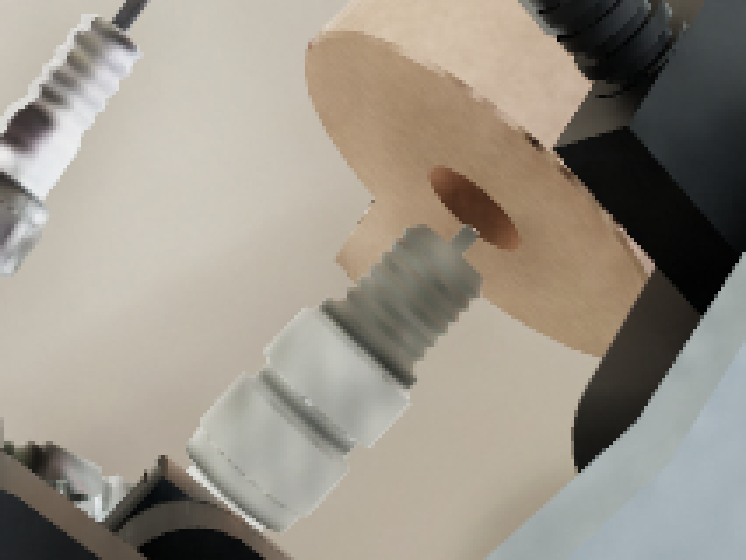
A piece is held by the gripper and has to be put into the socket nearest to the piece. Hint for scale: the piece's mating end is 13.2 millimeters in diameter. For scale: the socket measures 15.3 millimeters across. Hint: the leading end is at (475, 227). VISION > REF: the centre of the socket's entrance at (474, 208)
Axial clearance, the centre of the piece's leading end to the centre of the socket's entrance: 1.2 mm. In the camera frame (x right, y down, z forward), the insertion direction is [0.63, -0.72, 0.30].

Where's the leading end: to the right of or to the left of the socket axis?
right
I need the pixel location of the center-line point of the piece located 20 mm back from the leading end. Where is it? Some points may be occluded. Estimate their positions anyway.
(369, 341)
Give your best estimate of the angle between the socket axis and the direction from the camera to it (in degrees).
71
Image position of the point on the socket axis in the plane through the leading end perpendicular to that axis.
(468, 215)
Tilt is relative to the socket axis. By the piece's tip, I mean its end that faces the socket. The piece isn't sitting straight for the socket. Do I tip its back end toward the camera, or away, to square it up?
Toward
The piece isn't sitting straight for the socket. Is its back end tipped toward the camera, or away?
Away
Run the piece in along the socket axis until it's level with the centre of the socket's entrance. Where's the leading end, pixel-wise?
(480, 220)
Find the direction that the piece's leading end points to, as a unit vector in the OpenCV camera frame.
[0.67, -0.74, 0.07]
